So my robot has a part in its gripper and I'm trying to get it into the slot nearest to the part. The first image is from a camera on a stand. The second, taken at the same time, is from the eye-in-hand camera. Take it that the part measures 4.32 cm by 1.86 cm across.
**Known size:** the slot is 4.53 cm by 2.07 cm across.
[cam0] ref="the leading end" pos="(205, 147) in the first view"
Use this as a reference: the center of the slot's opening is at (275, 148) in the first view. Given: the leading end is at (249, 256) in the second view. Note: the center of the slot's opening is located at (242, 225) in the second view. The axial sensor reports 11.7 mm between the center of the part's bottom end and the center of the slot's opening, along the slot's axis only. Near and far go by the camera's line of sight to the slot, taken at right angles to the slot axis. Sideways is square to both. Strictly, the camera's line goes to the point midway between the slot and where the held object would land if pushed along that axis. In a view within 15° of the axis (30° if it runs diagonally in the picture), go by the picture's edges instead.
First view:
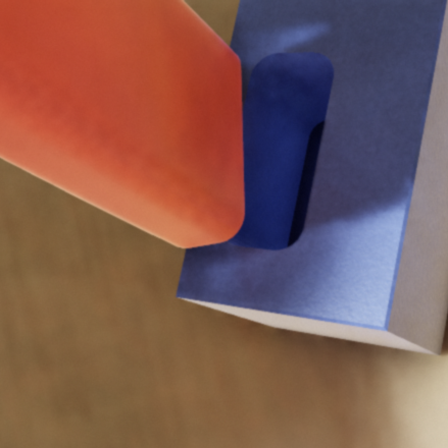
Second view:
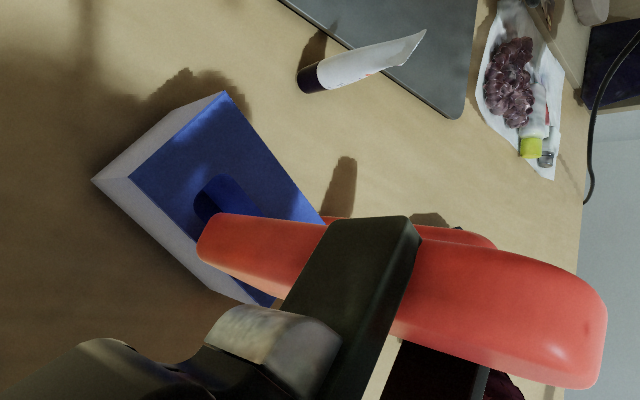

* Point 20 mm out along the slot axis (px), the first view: (232, 110)
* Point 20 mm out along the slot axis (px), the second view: (270, 229)
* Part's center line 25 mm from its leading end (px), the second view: (289, 265)
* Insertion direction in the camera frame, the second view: [-0.67, -0.02, 0.74]
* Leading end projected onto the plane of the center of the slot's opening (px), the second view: (233, 252)
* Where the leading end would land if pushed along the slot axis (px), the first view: (231, 166)
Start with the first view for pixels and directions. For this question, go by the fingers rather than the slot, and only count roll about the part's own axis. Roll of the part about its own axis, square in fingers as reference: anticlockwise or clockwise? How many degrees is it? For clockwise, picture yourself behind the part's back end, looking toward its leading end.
14.0° anticlockwise
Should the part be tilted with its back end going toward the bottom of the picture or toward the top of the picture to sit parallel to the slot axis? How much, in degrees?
0.5° down
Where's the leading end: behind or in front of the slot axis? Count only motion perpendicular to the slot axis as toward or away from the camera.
Behind
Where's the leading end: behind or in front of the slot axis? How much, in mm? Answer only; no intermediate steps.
6.4 mm behind
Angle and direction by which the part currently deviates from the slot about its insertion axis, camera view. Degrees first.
14.8° counterclockwise
